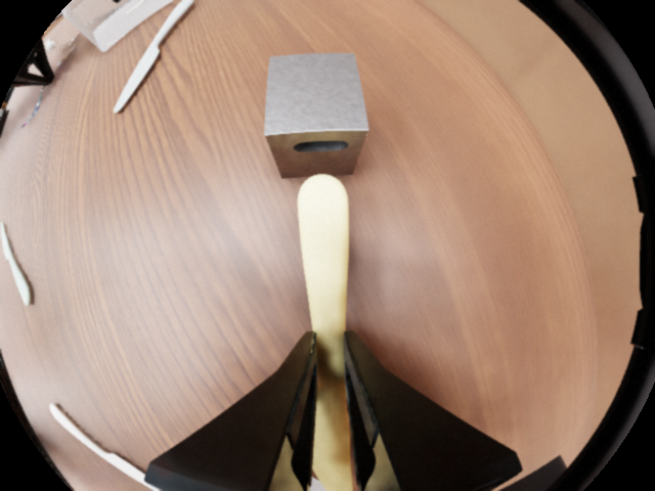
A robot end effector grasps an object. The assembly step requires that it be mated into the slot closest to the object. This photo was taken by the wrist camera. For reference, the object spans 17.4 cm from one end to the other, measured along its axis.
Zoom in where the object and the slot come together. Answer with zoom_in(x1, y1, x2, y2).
zoom_in(230, 110, 480, 360)
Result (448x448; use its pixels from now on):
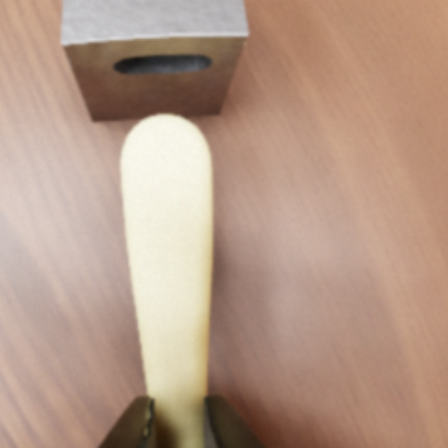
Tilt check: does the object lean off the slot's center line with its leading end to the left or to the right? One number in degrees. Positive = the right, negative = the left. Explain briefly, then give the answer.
Leading end at [163, 116]
50 mm back along its center line: [174, 315]
If it were straight, that would be at [176, 314]
The difference has a component of 2.2 px to the left
At about 4.24 px/mm, that's 2.2 / 4.24 = 0.5 mm
Its back end leans asin(0.5 / 50) = 1° that way, so its leading end points to the right
So: 1
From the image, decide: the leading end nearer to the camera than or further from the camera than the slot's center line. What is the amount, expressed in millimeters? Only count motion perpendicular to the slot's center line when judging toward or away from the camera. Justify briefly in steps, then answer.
Leading end at [163, 116], slot at [162, 64]
Gap along the axis ≈ 8.2 mm
Pushed straight in, it lands at [161, 87]
Its miss has a component of 23.2 px further from the camera
Scale that way ≈ 1.81 px/mm
Offset = 23.2 / 1.81 = 12.8 mm
So: further, 12.8 mm
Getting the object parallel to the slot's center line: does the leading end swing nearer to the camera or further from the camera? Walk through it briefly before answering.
If it were straight, the object would be seen about 68° from end-on
It's seen about 64° from end-on
Its back end leans 68 - 64 = 4° nearer to the camera, so its leading end points further from the camera
So: nearer
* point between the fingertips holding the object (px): [178, 416]
